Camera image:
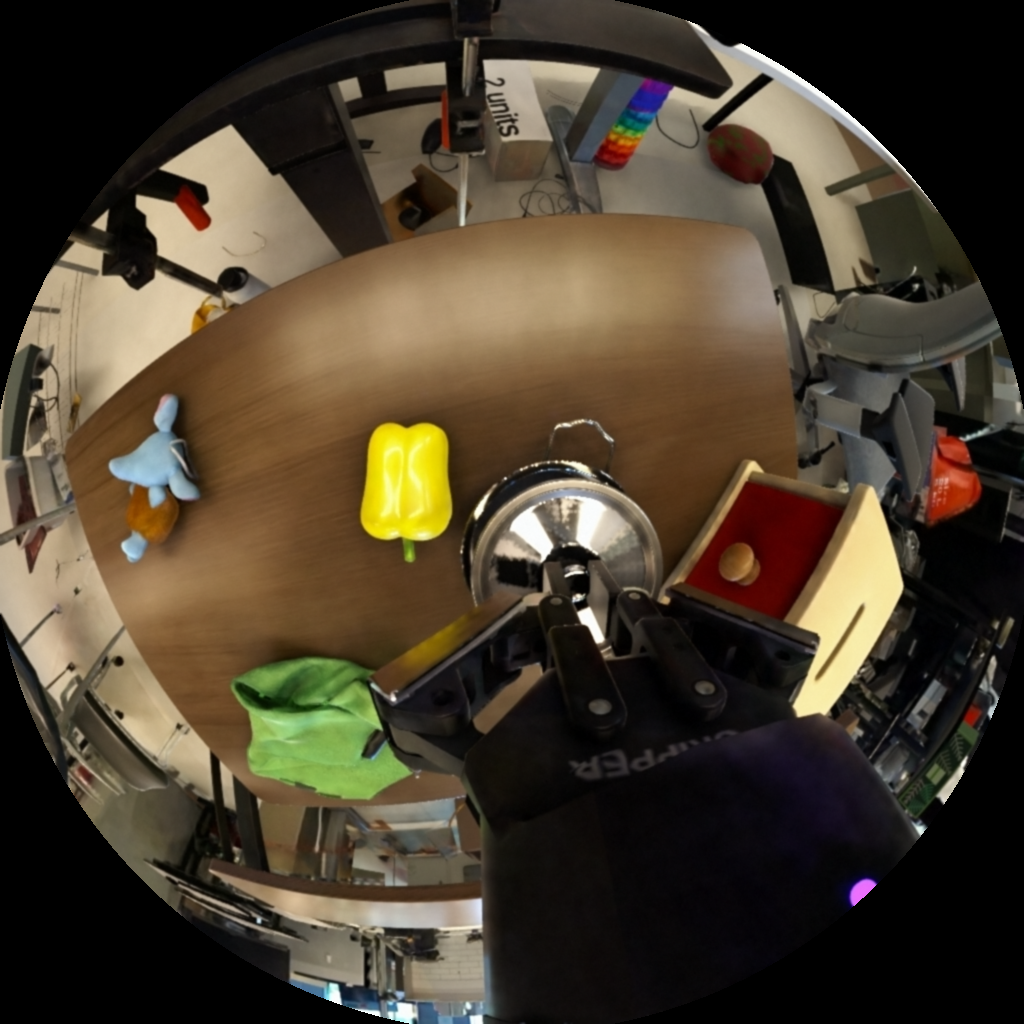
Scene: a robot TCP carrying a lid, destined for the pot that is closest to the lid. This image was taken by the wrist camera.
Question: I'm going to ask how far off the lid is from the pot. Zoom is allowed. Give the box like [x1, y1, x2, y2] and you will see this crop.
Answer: [420, 400, 720, 700]
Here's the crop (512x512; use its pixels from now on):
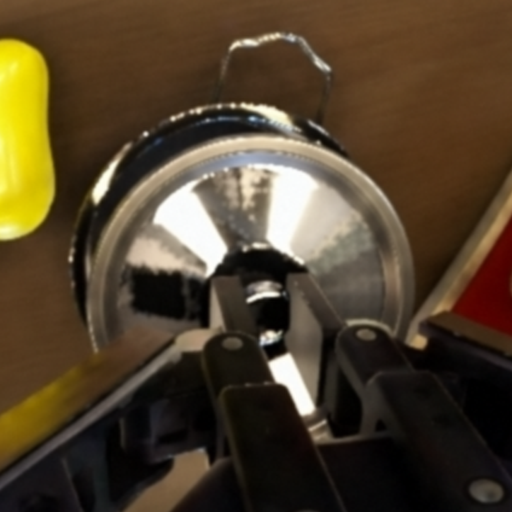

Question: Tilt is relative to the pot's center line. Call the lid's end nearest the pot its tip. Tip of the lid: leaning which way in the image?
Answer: Right

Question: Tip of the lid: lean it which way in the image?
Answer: Left

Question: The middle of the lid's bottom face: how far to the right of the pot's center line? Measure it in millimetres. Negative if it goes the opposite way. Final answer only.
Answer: 3.5

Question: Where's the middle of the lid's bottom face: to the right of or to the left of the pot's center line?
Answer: Right

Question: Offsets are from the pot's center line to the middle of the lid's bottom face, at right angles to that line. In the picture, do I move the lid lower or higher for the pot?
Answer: Move it higher in the picture.

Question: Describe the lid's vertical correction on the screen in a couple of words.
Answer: Move it up

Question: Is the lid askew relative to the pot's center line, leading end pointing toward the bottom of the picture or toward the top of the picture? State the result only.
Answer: Down

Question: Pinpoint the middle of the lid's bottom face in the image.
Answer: (256, 303)

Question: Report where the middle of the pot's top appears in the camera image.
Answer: (232, 264)

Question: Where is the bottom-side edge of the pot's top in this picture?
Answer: (225, 399)

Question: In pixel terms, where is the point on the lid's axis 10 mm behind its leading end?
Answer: (262, 312)

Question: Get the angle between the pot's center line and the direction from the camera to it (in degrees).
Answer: 27

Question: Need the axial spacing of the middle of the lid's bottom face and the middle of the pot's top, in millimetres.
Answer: 14.9

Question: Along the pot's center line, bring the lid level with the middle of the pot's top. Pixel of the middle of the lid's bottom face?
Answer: (242, 283)

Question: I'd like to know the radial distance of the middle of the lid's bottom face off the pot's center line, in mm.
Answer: 7.3
